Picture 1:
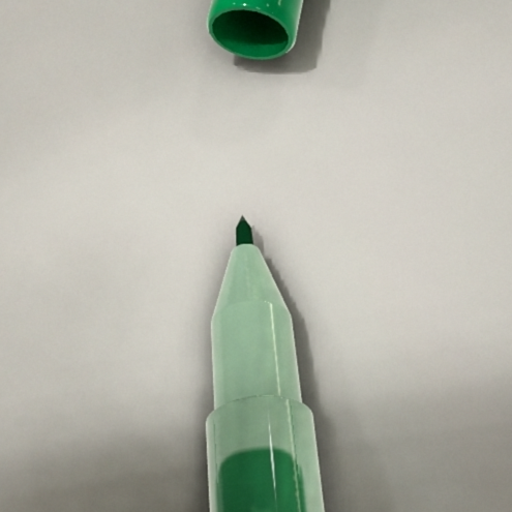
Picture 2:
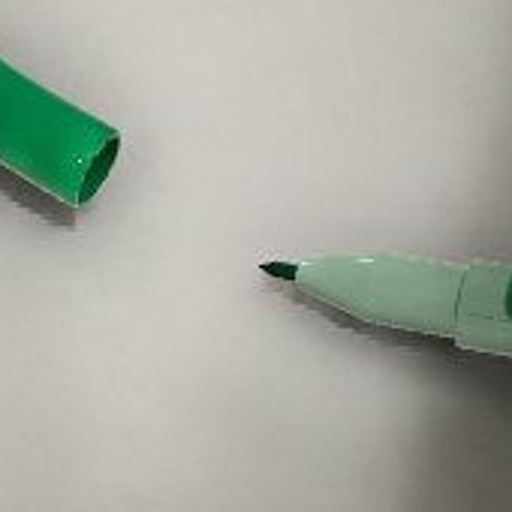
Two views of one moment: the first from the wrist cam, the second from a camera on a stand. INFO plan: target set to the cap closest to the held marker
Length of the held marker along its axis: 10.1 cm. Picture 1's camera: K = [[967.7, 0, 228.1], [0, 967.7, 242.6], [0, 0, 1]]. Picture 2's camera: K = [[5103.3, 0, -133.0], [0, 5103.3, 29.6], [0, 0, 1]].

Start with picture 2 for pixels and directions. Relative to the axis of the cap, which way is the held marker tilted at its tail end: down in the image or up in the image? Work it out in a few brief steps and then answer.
Leading end at [256, 265]
20 mm back along its center line: [424, 295]
If it were straight, that would be at [403, 350]
The difference has a component of 58.0 px up in the image
At about 8.67 px/mm, that's 58.0 / 8.67 = 6.7 mm
Its tail end leans asin(6.7 / 20) = 20° that way, so its leading end points down in the image
So: Up
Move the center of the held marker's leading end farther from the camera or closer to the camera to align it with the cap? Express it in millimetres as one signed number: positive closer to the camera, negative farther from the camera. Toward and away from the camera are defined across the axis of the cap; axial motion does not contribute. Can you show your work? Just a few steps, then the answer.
Picture 2: leading end at [256, 265], cap at [98, 170]
Picture 1: leading end at [242, 214], cap at [250, 34]
Let g be the gap along the axis, d the offset away from picture 2's camera, and s the offset downward in picture 2
s ≈ 0.4 mm
In picture 2 it looks 21.5 mm out along the axis: 0.97 g + 0.25 d = 21.5
In picture 1 it looks 3.5 mm across the axis (right is positive): 0.75 d - 0.66 s = 3.5
Solving: g = 20.9 mm, d = 5.0 mm
So: +5.0
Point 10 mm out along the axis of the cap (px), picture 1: [233, 107]
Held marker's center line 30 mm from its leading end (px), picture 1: [263, 469]
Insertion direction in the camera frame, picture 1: [0.19, -0.90, 0.38]
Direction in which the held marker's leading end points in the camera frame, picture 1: [-0.06, -0.81, 0.59]
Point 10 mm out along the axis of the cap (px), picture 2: [170, 211]
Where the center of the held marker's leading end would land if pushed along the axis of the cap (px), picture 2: [105, 178]
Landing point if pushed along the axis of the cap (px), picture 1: [275, 58]
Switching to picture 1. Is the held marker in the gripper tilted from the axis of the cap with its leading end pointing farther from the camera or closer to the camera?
Farther
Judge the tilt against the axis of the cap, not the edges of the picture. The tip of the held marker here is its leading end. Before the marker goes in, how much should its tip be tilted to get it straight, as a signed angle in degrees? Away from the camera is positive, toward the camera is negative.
-15°
